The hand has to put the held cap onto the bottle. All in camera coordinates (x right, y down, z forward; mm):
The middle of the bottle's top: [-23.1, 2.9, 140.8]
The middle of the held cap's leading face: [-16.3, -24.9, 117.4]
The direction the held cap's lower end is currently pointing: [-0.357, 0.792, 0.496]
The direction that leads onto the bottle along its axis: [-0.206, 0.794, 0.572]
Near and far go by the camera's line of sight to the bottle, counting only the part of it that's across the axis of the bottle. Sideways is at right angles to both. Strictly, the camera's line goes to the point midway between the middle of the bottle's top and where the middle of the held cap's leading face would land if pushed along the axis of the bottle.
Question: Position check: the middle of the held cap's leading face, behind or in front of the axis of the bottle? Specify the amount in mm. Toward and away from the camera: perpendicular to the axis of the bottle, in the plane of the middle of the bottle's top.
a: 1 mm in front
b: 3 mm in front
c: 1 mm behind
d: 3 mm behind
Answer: b
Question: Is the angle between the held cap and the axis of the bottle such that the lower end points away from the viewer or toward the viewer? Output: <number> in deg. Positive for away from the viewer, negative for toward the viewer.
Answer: -3.1
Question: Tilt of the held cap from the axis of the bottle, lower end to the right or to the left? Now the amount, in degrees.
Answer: left, 9.3 degrees
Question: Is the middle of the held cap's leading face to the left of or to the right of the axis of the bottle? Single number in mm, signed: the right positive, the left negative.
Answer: -1
